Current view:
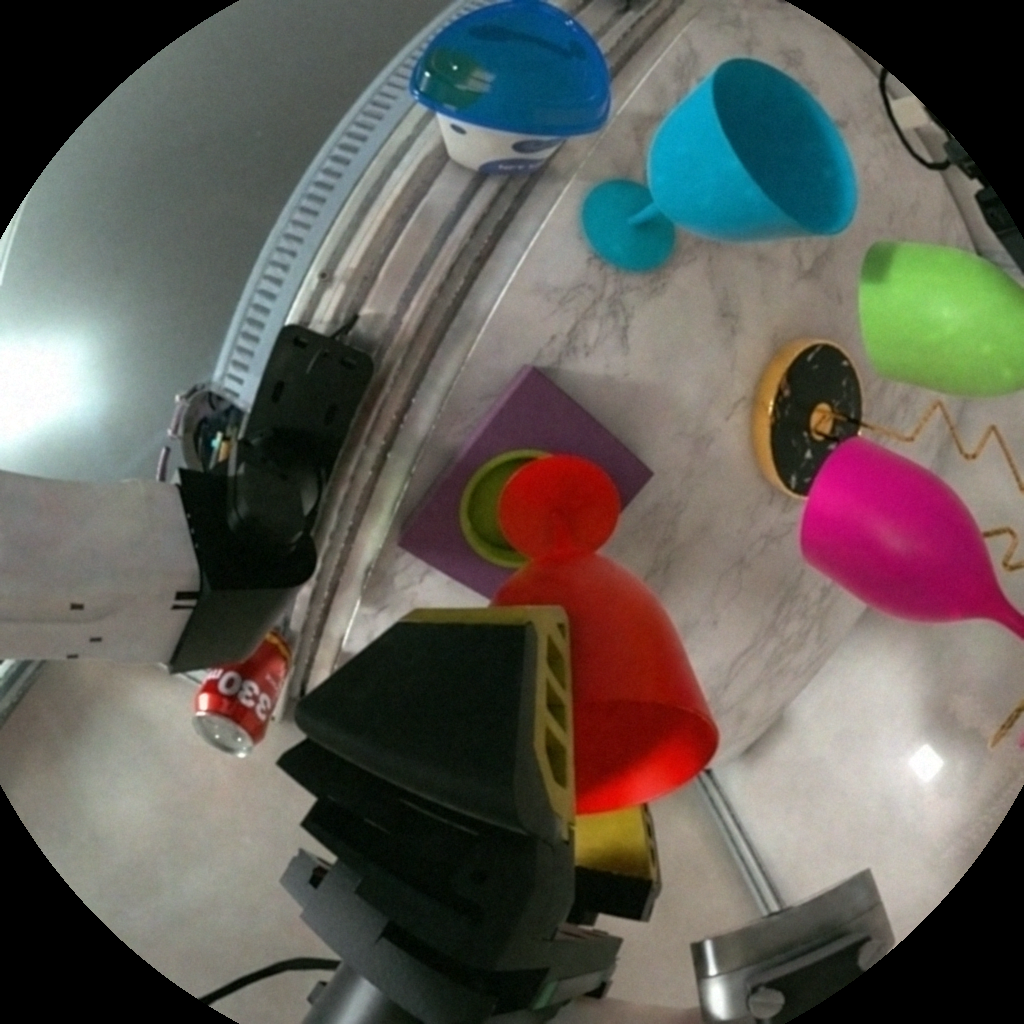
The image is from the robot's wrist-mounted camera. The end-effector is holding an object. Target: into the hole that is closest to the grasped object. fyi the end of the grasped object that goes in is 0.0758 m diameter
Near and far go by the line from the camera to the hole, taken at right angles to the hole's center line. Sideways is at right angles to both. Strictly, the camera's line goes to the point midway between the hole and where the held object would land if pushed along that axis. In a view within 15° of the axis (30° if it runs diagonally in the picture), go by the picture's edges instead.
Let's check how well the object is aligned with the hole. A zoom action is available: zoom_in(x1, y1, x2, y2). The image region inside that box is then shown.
zoom_in(360, 370, 870, 880)
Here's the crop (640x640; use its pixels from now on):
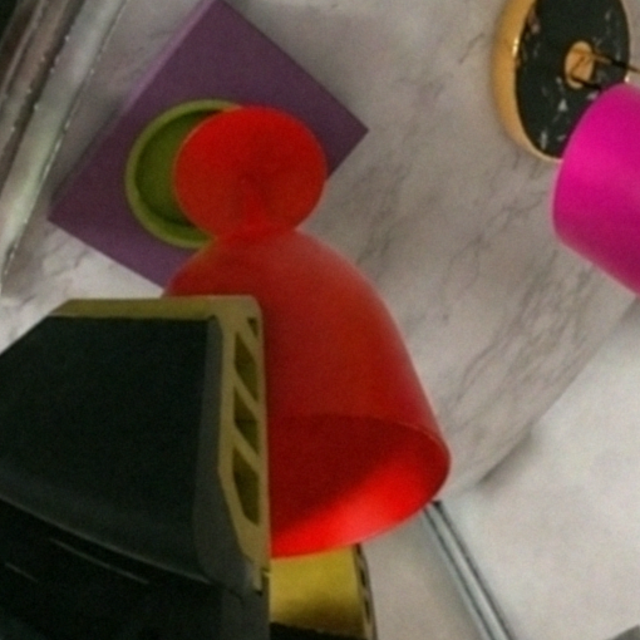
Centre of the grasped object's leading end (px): (250, 178)
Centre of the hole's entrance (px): (206, 178)
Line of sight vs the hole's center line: 25.2°
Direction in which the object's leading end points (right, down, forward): [0.05, -0.47, 0.88]
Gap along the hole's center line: 25 mm
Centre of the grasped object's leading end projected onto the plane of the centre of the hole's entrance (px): (238, 160)
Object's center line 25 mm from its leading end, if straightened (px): (264, 200)
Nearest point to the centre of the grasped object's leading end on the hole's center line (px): (215, 198)
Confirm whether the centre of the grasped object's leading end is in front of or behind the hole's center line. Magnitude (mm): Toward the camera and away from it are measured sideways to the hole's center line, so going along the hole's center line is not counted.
0 mm
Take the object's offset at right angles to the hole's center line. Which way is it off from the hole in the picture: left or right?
Right
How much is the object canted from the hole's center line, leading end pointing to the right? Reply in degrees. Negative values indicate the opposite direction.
12.2
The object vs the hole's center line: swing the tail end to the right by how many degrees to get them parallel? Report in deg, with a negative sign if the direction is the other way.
12.2
